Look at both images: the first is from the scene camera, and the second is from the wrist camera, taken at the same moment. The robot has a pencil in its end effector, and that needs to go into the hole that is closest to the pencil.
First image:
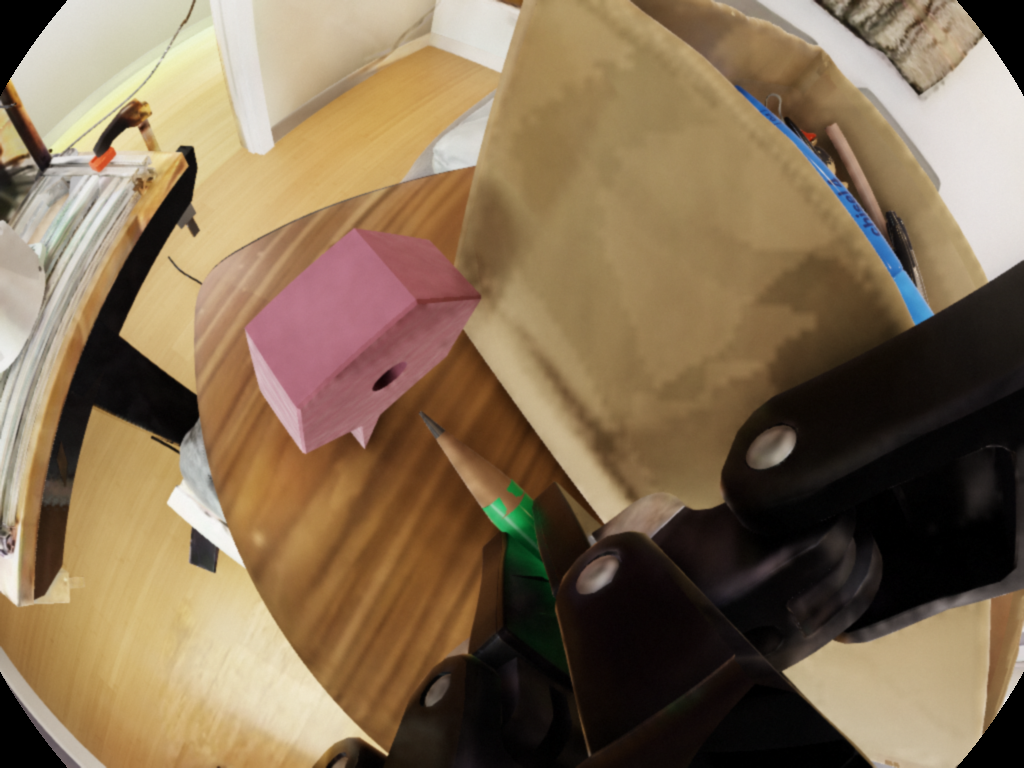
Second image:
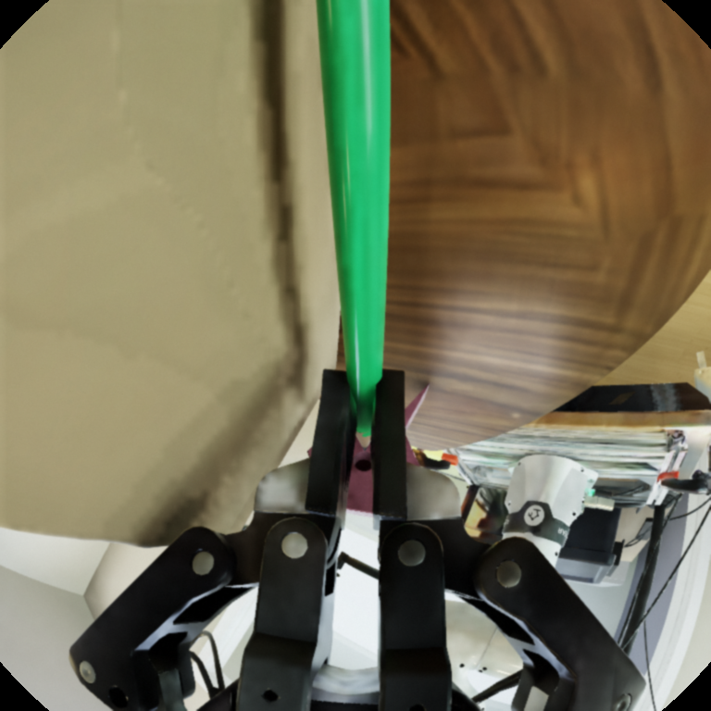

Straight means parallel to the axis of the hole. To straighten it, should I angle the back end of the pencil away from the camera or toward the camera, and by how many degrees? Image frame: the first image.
Toward the camera, 4 degrees

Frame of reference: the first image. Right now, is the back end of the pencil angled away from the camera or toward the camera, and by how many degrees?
Away from the camera, 4 degrees

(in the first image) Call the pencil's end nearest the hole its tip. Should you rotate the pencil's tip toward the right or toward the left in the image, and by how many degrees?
Toward the right, 2°

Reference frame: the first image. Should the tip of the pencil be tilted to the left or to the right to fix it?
The tip should be tilted to the right.

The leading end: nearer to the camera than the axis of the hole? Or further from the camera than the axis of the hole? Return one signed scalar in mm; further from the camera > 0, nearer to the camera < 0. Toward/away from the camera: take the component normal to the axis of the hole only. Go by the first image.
2

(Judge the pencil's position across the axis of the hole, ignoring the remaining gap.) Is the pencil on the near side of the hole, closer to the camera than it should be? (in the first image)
No

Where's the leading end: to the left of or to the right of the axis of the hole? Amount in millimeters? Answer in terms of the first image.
0 mm

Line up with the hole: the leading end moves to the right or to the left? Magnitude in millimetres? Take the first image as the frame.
0 mm
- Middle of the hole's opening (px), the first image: (389, 376)
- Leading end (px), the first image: (419, 411)
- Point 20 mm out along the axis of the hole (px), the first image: (458, 457)
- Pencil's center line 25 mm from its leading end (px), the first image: (509, 505)
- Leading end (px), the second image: (364, 450)
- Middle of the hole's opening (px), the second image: (363, 461)
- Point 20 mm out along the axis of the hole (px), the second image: (364, 445)
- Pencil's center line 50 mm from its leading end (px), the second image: (363, 373)
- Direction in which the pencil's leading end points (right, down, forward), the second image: [0.03, 0.63, 0.78]
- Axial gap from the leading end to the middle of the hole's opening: 9 mm
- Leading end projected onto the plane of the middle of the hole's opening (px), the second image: (364, 456)
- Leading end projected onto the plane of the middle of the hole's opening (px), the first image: (391, 378)

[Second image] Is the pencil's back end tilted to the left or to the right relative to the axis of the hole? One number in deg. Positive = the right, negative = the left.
-1

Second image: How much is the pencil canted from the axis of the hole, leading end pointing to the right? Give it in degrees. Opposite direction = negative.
1

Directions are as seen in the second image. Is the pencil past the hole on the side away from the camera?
Yes
